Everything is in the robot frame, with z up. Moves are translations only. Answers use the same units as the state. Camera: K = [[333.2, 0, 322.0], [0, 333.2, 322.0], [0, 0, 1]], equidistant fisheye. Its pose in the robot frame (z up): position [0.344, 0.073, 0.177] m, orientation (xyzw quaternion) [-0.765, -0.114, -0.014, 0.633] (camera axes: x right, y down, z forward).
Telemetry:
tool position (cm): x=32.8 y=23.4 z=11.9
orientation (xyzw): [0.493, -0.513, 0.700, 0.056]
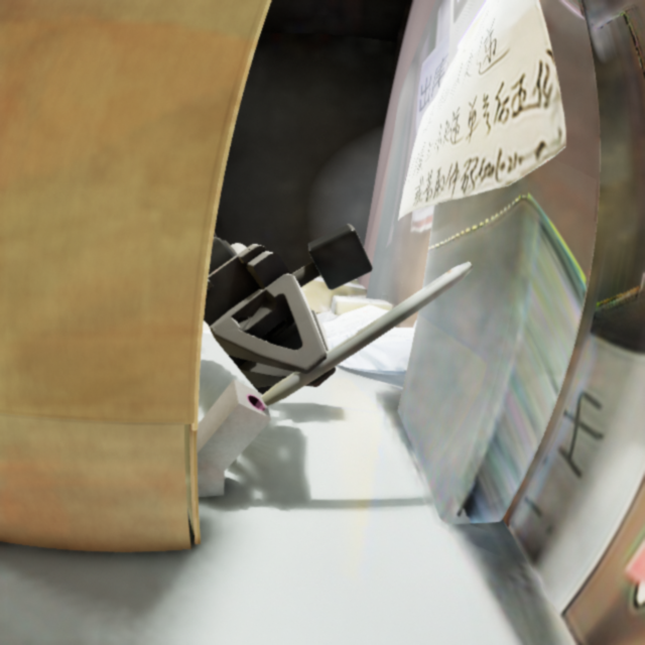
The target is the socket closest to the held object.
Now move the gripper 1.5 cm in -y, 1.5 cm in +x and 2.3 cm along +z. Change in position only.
x=1.5 y=-1.5 z=2.3
